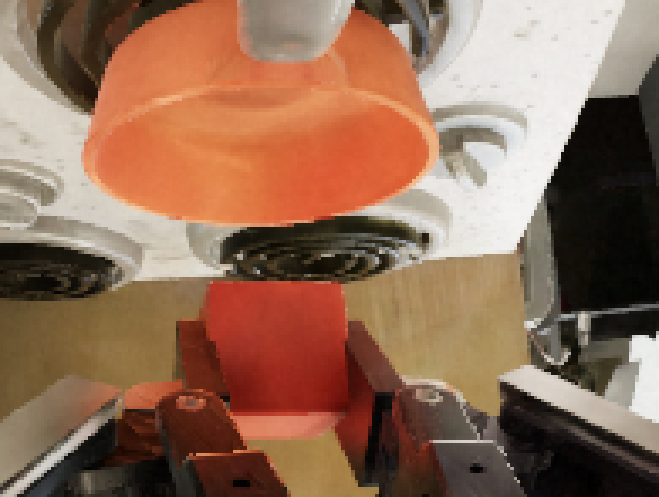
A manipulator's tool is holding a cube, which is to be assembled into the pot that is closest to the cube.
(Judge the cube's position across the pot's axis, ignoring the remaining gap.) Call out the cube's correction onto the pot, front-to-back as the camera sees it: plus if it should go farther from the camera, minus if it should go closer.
+3.6 mm

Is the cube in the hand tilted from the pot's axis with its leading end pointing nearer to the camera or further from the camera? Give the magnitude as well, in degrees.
7.6° further

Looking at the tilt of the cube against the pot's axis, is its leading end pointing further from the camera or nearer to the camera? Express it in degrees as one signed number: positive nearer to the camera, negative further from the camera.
-7.6

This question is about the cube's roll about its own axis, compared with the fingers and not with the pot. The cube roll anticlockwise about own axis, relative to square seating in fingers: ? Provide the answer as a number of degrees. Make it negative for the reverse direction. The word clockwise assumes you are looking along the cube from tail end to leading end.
-0.7

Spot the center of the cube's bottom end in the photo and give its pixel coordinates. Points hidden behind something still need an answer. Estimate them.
(265, 303)

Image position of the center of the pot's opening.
(262, 169)

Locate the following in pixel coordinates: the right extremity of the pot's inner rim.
(427, 163)

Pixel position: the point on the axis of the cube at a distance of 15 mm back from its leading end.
(268, 366)

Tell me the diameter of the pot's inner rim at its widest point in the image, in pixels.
334

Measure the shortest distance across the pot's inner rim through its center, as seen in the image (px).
131

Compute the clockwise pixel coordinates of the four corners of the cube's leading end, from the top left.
(207, 278), (344, 280), (312, 324), (194, 322)

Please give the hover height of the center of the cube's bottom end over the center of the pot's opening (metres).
0.0347

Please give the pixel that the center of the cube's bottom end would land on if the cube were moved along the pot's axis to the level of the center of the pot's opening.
(261, 163)

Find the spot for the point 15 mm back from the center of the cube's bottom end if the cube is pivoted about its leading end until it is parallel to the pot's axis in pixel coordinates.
(266, 368)
